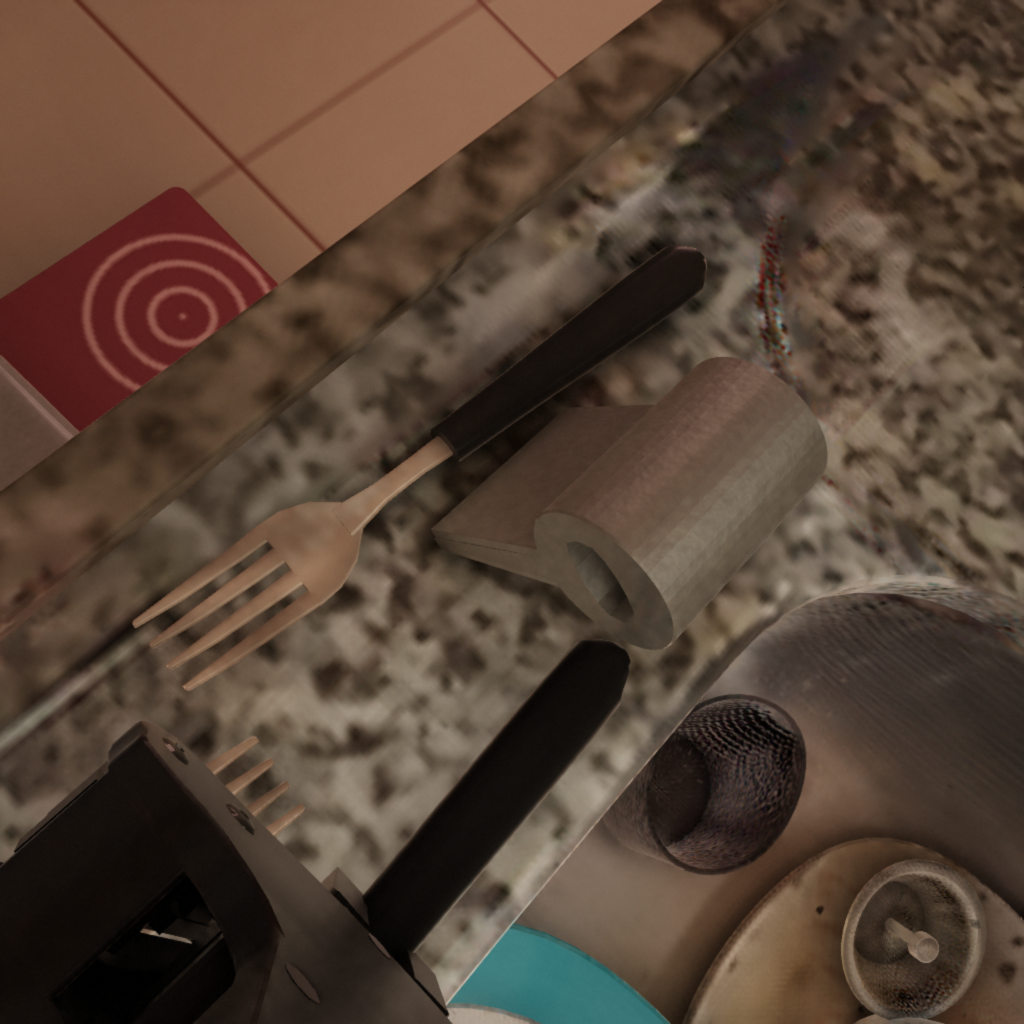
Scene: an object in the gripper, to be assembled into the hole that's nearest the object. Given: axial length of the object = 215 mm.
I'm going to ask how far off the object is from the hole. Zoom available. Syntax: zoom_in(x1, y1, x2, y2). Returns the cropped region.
zoom_in(360, 430, 840, 910)
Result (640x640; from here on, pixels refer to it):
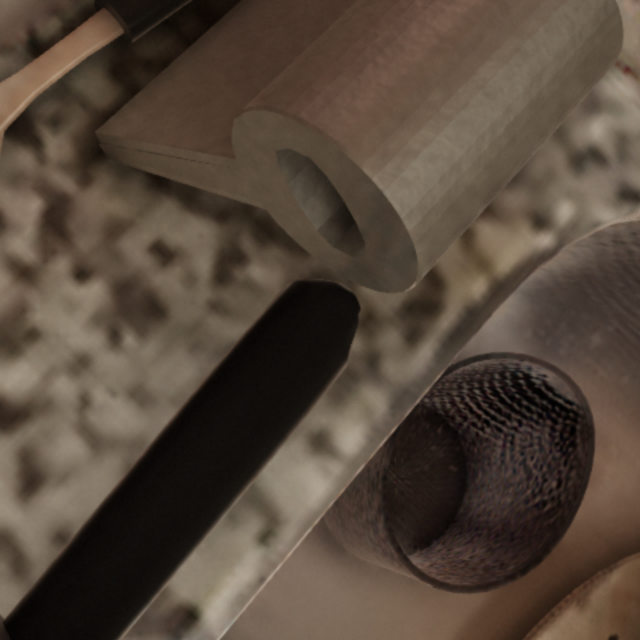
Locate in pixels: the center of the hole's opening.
[321, 203]
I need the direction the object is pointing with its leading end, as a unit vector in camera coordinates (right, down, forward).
[0.58, -0.53, 0.62]
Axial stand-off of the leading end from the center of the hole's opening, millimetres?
5.0 mm
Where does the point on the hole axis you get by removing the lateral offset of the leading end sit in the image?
[299, 225]
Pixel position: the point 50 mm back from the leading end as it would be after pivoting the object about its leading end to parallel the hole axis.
[111, 544]
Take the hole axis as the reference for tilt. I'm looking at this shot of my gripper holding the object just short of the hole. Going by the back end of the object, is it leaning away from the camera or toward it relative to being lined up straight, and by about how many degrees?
Toward the camera, 15°
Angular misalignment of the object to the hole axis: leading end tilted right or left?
Left
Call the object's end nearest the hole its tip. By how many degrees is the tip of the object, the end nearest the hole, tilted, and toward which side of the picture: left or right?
2° to the left
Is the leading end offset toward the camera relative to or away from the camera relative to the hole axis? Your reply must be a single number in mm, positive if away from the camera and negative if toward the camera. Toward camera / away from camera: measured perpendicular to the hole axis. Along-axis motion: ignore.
+11.0
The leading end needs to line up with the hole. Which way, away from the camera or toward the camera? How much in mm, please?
Toward, 11.0 mm
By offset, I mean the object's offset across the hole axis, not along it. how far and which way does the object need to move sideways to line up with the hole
11.8 mm left
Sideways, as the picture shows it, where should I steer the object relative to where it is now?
Further left
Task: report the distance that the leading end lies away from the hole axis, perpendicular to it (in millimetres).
16.1 mm
